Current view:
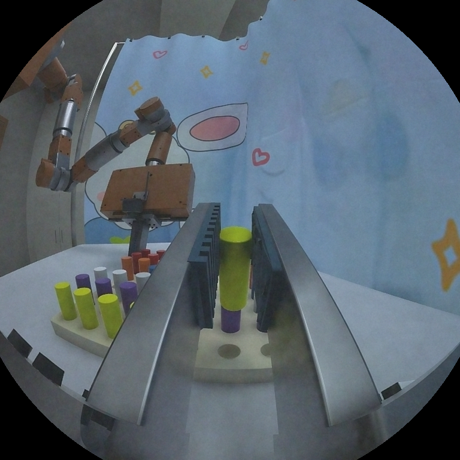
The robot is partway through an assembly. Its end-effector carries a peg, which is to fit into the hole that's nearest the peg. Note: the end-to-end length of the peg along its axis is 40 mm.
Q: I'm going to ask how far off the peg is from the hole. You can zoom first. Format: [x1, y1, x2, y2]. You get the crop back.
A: [150, 210, 330, 390]
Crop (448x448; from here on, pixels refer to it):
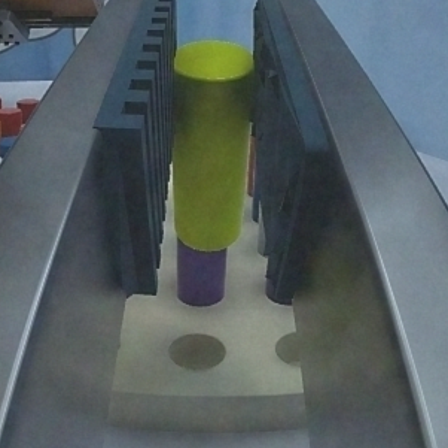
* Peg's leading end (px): (208, 226)
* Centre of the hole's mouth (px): (197, 350)
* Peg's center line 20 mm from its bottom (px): (210, 155)
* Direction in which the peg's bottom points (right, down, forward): [-0.01, 0.90, 0.44]
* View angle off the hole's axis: 47°
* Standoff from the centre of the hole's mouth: 36.6 mm
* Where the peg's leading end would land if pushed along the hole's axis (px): (204, 350)
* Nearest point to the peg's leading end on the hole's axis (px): (199, 226)
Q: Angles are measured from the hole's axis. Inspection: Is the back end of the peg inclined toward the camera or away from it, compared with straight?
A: The back end is inclined 21° toward the camera.
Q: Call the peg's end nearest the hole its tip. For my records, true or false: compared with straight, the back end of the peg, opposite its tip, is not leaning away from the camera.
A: True
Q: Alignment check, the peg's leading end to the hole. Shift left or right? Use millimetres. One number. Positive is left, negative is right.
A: 1.8
